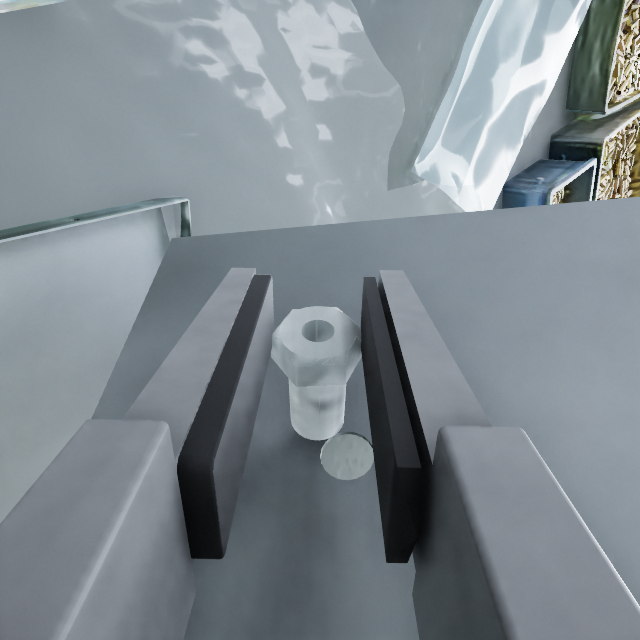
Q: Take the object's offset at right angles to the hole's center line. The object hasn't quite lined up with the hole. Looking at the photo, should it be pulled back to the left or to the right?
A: It should be pulled back to the right.
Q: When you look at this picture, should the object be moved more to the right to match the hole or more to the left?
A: right
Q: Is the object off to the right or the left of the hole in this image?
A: The left
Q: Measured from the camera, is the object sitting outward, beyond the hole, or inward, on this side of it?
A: Outward
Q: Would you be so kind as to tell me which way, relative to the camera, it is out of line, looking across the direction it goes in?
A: Away from the camera
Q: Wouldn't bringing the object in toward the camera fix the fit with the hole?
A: Yes
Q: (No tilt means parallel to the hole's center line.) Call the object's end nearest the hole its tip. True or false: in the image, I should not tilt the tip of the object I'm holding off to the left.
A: True
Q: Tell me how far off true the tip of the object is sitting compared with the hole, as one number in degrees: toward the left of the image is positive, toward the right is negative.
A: 7°
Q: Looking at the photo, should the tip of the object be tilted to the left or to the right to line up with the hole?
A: To the right.
